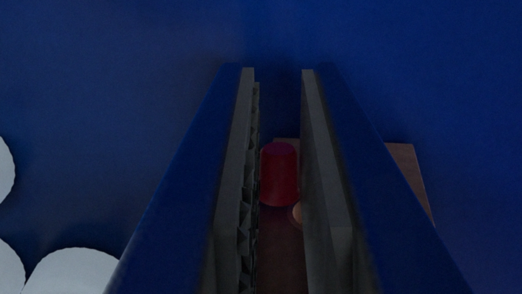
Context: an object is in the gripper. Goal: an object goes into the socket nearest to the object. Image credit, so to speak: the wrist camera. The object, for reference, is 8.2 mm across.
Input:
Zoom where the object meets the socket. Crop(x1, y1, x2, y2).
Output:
crop(180, 64, 410, 294)
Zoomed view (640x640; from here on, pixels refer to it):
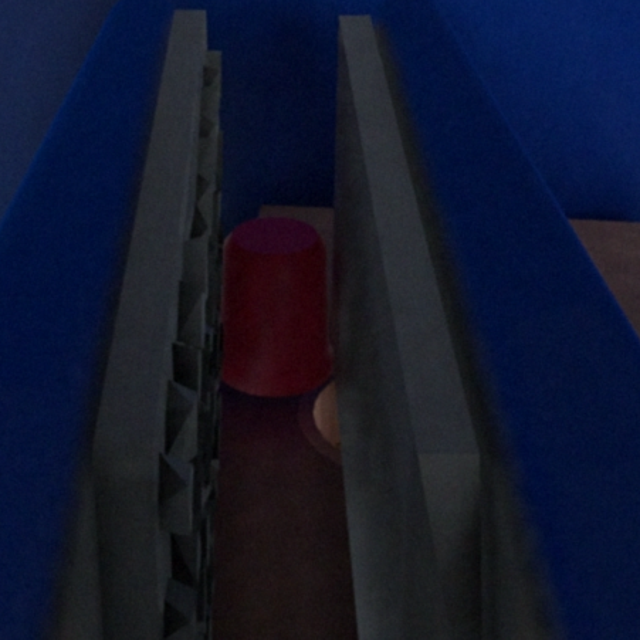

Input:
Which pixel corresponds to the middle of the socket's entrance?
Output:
(395, 413)

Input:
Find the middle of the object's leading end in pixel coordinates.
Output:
(274, 365)

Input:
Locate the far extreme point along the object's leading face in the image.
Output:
(277, 335)

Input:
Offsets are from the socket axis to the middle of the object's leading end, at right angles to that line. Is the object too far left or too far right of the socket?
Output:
left

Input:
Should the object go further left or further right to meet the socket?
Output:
right

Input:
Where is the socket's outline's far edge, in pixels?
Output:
(394, 366)

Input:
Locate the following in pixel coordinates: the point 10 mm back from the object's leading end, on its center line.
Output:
(274, 235)

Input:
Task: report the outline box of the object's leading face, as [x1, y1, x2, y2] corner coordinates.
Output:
[214, 335, 333, 397]

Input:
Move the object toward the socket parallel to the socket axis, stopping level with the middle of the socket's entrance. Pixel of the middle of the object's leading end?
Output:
(274, 414)

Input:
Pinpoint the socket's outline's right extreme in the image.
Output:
(478, 416)

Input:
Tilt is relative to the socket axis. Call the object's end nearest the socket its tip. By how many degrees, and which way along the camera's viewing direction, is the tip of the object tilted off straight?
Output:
4° toward the camera

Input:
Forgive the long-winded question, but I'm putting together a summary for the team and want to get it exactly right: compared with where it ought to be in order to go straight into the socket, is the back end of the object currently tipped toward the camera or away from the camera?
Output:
Away

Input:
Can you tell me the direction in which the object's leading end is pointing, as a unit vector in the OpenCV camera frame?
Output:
[0.01, 0.90, 0.43]

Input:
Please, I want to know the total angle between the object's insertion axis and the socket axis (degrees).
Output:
4°
